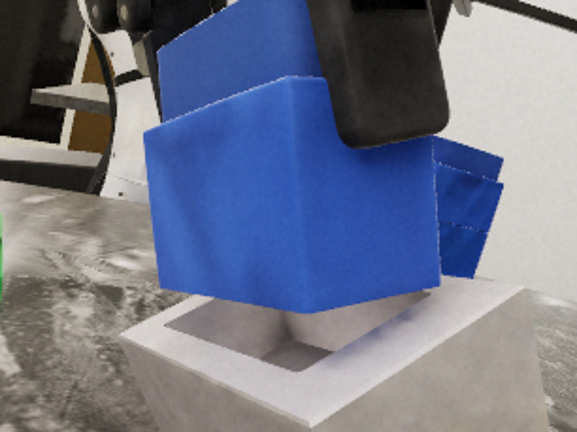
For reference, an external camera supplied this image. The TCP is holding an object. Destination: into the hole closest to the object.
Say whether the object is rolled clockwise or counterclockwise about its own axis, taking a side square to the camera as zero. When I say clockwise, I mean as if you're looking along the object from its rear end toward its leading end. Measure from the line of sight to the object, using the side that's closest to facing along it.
counterclockwise

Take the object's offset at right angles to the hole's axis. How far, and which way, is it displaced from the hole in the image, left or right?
3 mm right

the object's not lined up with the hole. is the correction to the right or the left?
to the left

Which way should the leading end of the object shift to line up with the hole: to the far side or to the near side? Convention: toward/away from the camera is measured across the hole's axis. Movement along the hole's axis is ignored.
far side

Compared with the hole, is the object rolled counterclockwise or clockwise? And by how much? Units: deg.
2 degrees counterclockwise

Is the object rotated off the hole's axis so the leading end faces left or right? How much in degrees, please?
14 degrees left

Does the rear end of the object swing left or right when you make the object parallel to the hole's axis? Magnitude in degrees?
14 degrees left

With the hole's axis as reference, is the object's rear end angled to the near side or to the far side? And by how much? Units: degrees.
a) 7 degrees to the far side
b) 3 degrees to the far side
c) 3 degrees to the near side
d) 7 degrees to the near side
a

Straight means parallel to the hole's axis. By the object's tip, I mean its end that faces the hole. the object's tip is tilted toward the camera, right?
yes

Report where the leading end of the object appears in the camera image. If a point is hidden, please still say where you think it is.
(282, 285)

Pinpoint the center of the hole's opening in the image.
(279, 310)

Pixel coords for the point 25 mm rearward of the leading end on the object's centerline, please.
(271, 166)

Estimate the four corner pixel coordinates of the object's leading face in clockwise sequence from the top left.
(158, 288), (268, 268), (444, 285), (307, 315)

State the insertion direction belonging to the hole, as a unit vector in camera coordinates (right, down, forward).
[0.29, 0.86, 0.42]

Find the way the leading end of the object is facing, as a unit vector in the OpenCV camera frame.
[0.08, 0.96, 0.28]

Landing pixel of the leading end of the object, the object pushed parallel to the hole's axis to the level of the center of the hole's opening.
(292, 314)

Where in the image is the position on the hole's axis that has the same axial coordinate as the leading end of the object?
(269, 283)
